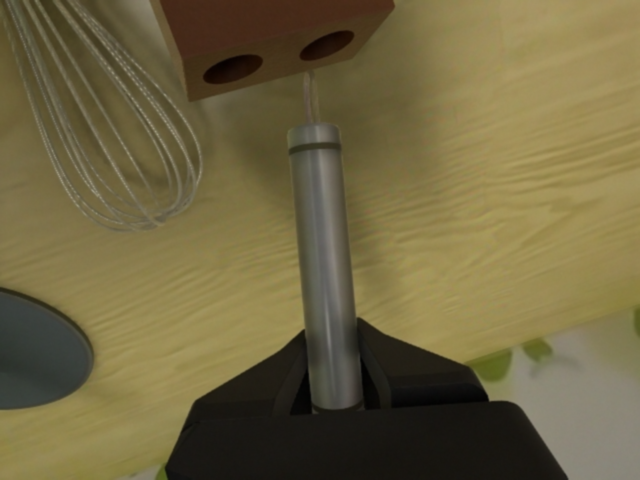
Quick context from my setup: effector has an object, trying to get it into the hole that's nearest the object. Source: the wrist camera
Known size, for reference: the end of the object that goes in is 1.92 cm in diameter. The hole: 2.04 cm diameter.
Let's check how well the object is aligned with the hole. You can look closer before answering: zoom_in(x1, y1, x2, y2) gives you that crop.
zoom_in(180, 0, 460, 280)
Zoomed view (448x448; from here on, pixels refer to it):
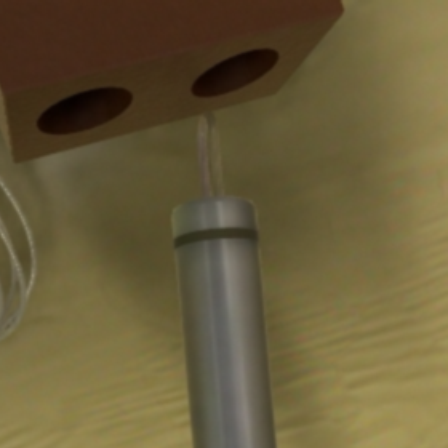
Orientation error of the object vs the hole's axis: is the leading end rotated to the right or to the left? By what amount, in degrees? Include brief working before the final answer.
Leading end at (205, 113)
50 mm back along its center line: (224, 337)
If it were straight, that would be at (278, 325)
The difference has a component of 52.5 px to the left
At about 4.37 px/mm, that's 52.5 / 4.37 = 12.0 mm
Its tail end leans asin(12.0 / 50) = 14° that way, so its leading end points to the right
=> Right, 14 degrees
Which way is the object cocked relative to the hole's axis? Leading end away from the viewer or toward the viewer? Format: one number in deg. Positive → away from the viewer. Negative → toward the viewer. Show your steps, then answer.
If it were straight, the object would be seen about 74° from end-on
It's seen about 68° from end-on
Its tail end leans 74 - 68 = 6° toward the viewer, so its leading end points away from the viewer
=> 6
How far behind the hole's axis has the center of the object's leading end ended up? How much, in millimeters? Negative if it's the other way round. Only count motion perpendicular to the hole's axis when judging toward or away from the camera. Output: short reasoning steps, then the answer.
Leading end at (205, 113), hole at (234, 74)
Gap along the axis ≈ 4.9 mm
Pushed straight in, it lands at (197, 91)
Its miss has a component of 1.1 px away from the viewer
Scale that way ≈ 1.56 px/mm
Offset = 1.1 / 1.56 = 0.7 mm
=> 0.7
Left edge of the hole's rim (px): (191, 92)
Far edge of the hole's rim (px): (238, 89)
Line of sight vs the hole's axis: 72 degrees
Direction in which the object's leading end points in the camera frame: [-0.09, -1.00, -0.04]
